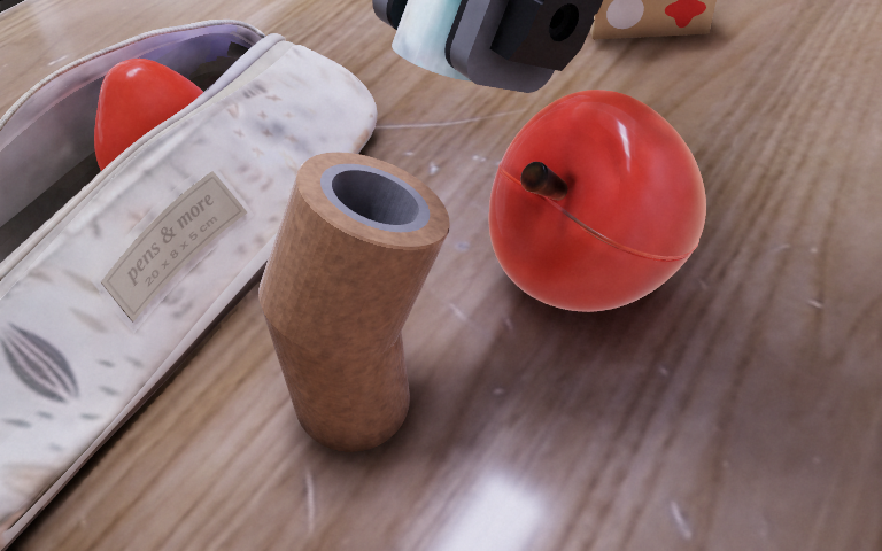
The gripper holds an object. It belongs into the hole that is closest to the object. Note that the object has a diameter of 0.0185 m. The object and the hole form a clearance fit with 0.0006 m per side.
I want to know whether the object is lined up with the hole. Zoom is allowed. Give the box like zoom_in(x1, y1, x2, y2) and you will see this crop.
zoom_in(200, 0, 510, 310)
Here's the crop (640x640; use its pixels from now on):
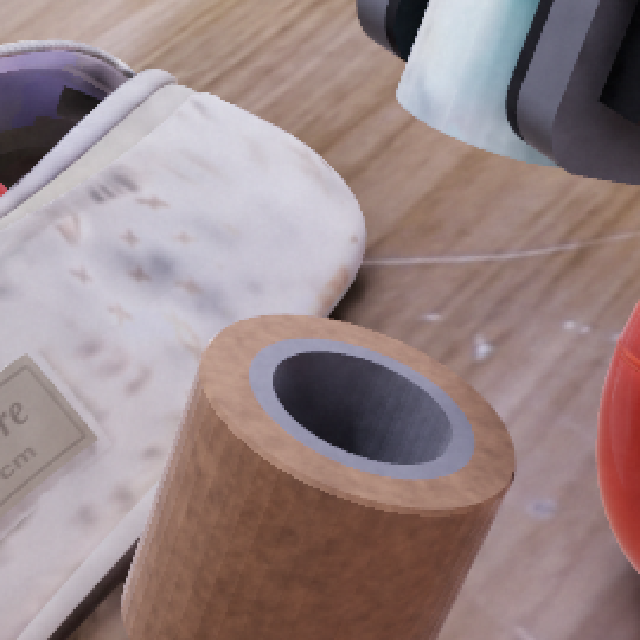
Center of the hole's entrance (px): (364, 406)
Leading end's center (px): (492, 125)
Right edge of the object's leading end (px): (586, 159)
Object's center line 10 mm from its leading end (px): (527, 19)
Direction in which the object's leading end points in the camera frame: [-0.32, 0.83, 0.46]
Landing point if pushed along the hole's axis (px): (373, 414)
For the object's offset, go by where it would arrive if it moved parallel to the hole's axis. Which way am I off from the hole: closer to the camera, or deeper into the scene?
Closer to the camera.
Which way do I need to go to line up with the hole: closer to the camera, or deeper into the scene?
Deeper into the scene.
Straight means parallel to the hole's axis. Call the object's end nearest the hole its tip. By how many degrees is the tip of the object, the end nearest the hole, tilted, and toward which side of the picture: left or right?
4° to the right
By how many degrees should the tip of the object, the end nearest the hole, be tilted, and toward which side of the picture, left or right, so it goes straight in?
4° to the left
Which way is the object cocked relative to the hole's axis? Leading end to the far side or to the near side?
Near side
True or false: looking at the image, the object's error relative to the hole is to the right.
True
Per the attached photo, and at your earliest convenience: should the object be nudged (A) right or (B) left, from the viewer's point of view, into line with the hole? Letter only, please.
B
